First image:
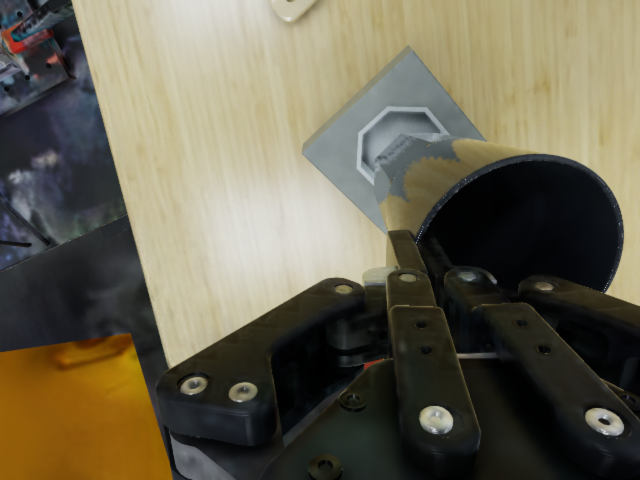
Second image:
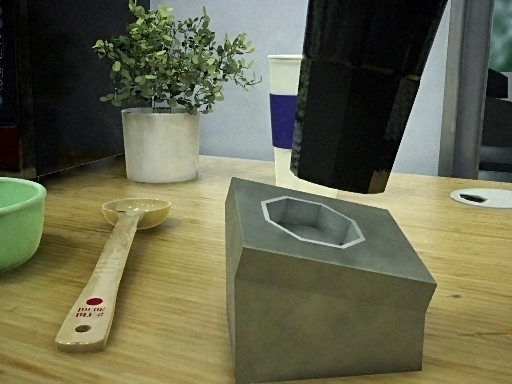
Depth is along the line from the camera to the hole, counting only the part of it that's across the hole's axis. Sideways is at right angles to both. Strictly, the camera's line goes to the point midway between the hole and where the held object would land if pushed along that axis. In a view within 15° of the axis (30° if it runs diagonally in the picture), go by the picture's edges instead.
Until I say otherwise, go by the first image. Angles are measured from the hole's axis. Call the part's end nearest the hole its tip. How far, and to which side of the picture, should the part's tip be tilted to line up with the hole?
10.1° to the right

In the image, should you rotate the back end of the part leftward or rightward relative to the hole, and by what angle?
Leftward, 10.1°

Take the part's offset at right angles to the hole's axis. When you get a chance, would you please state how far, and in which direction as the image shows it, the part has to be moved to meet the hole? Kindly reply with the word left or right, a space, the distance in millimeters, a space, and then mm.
left 2.3 mm

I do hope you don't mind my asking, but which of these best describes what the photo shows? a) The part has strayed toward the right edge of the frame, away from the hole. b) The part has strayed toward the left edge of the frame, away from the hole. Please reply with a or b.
a

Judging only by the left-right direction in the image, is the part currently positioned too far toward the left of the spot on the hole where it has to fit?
No

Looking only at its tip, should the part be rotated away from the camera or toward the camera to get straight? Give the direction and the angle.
Toward the camera, 5.9°

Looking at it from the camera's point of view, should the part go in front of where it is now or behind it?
front

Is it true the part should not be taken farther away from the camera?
Yes

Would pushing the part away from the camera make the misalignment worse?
Yes
